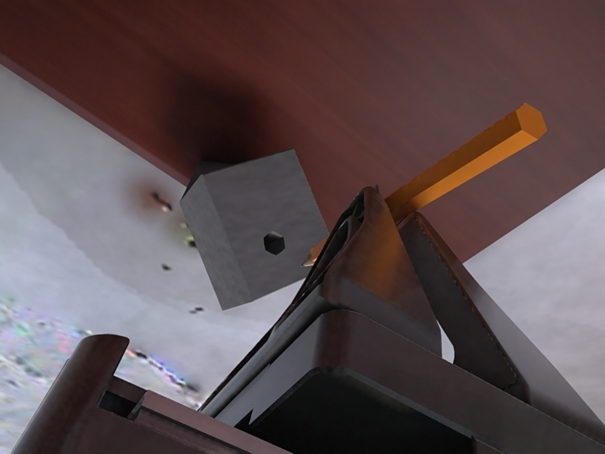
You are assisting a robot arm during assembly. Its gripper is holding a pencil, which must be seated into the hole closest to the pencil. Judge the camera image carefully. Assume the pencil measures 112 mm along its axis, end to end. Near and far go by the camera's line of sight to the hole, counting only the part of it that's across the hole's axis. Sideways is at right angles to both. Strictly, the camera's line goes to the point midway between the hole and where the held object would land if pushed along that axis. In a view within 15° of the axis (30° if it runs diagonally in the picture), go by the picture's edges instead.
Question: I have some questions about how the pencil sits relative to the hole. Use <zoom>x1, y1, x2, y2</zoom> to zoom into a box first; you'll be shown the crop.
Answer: <zoom>220, 220, 350, 350</zoom>
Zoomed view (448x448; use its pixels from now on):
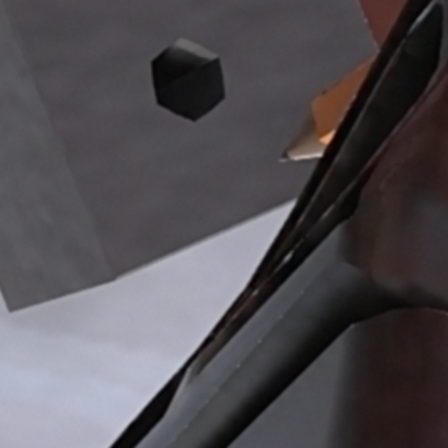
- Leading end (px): [279, 159]
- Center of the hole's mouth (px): [188, 79]
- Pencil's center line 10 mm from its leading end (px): [316, 136]
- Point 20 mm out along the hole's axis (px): [257, 42]
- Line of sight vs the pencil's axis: 27 deg
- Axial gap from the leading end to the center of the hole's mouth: 15.1 mm
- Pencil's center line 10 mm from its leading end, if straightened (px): [319, 144]
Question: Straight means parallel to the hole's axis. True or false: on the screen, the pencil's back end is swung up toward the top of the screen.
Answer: True
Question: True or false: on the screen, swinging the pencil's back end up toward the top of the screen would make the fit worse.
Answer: True
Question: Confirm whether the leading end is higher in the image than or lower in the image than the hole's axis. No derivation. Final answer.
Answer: Lower
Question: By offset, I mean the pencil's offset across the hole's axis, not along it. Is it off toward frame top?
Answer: No
